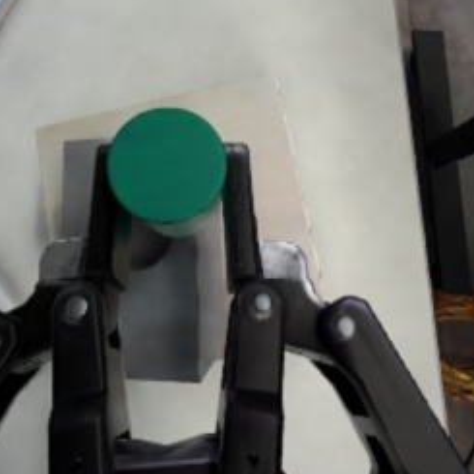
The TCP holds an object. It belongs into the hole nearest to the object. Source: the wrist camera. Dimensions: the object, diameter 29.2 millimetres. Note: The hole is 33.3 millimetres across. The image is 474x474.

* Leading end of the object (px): [177, 197]
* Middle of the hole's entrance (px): [132, 227]
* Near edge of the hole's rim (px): [174, 229]
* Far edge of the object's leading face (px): [138, 194]
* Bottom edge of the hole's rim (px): [129, 271]
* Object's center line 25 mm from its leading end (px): [174, 186]
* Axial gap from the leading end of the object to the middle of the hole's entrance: 5 mm
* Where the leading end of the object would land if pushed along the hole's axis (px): [181, 197]
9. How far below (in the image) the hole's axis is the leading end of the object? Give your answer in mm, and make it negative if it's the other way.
-12
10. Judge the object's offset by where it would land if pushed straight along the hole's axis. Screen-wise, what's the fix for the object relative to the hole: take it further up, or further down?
Take it further down on the screen.
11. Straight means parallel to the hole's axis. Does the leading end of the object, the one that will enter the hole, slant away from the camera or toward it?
away
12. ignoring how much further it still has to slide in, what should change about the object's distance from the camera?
make it farther
